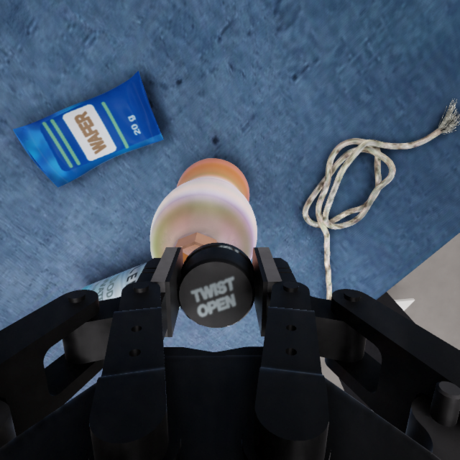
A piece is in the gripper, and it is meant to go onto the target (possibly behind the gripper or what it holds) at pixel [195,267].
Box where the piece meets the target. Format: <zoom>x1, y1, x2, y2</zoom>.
<zoom>140, 190, 320, 370</zoom>
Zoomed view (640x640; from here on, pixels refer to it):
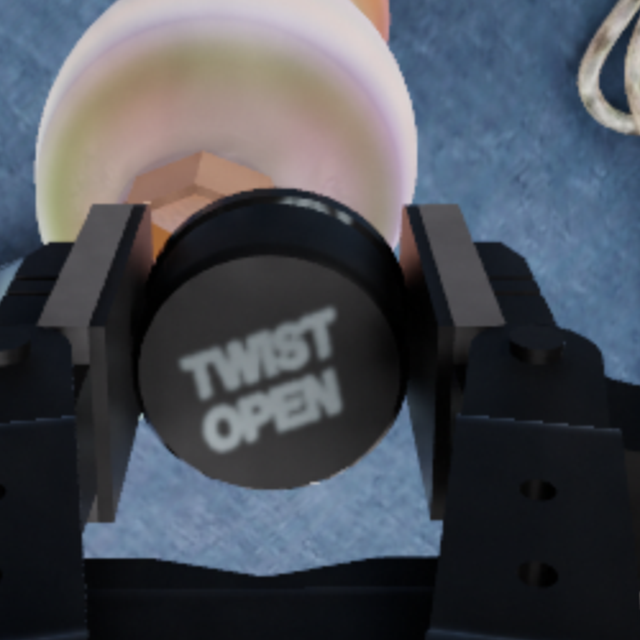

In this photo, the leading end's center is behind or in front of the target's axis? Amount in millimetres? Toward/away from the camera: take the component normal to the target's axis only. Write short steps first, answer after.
Leading end at (276, 311), target at (197, 277)
Gap along the axis ≈ 16.2 mm
Pushed straight on, it lands at (278, 258)
Its miss has a component of 27.3 px toward the viewer
Scale that way ≈ 6.67 px/mm
Offset = 27.3 / 6.67 = 4.1 mm
Answer: in front, 4.1 mm

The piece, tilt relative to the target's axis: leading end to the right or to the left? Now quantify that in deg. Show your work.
Leading end at (276, 311)
10 mm back along its center line: (275, 348)
If it were straight, that would be at (275, 349)
The difference has a component of 0.1 px to the left
At about 8.59 px/mm, that's 0.1 / 8.59 = 0.0 mm
Its rear end leans asin(0.0 / 10) = 0° that way
Answer: 0 deg

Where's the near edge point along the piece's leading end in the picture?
(292, 187)

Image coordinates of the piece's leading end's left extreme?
(144, 297)

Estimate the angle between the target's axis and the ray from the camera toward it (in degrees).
25 deg

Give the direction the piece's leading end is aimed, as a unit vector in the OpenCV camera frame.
[-0.02, -0.30, 0.95]

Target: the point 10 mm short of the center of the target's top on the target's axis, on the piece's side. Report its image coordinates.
(191, 309)
